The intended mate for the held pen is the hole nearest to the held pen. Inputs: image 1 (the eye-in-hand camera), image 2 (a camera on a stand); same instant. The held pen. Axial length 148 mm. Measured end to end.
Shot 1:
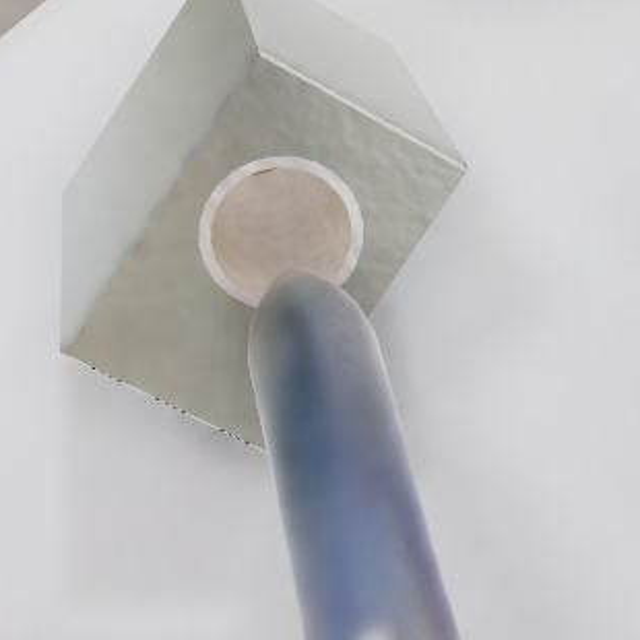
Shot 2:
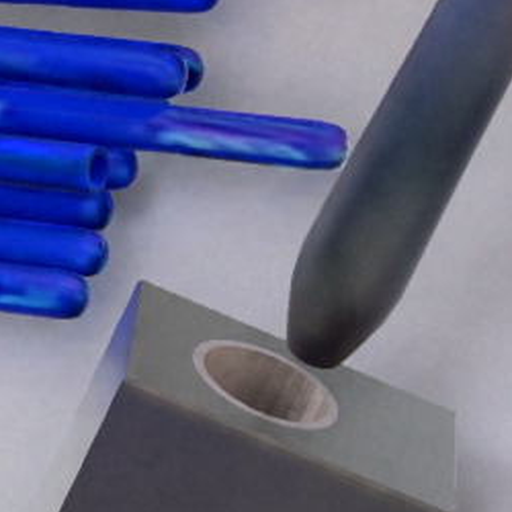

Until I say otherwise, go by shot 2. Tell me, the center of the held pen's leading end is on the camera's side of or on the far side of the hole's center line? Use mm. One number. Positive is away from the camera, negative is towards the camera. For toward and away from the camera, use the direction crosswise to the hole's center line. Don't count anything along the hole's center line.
4
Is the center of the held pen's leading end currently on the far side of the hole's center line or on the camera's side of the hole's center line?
Far side
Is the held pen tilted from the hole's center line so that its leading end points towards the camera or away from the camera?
Away
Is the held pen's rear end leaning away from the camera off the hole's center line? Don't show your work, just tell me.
No
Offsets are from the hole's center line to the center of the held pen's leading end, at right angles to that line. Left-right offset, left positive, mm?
-3 mm
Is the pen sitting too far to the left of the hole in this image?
No
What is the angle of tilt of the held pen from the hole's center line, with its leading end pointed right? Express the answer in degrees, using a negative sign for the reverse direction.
0
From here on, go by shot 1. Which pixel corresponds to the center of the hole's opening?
(281, 234)
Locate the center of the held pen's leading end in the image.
(297, 293)
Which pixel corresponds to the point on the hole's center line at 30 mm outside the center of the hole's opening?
(330, 396)
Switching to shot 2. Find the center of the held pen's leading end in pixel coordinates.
(309, 357)
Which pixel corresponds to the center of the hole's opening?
(266, 383)
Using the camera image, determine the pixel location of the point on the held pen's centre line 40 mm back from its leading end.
(458, 64)
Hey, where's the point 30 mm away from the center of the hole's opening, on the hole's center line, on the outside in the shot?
(375, 162)
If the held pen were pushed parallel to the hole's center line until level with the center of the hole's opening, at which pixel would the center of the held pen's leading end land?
(297, 382)
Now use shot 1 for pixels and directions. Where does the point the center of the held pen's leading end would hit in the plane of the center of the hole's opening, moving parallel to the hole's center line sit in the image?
(292, 276)
